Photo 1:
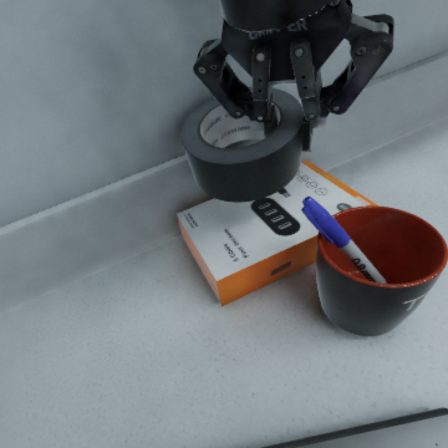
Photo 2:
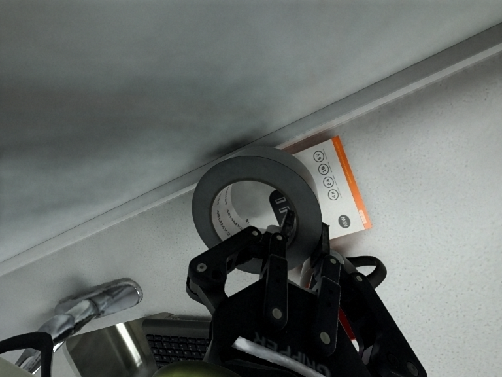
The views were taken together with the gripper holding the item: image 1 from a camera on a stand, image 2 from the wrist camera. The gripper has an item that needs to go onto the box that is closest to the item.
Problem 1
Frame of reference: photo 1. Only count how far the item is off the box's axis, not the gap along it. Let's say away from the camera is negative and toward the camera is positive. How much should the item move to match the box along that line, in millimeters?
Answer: +20.5 mm

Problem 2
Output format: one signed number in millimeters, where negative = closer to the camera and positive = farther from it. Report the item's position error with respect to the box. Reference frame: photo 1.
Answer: 20.5

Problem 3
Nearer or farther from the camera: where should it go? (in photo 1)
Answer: nearer

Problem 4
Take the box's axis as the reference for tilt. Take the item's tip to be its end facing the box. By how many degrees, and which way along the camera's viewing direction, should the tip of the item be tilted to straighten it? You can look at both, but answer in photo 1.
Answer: 11° toward the camera

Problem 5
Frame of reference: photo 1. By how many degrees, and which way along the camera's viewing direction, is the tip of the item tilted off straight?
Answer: 11° away from the camera

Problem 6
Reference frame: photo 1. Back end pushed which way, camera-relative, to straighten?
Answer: Away from the camera.

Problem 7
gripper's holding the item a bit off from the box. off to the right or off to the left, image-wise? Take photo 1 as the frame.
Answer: to the left
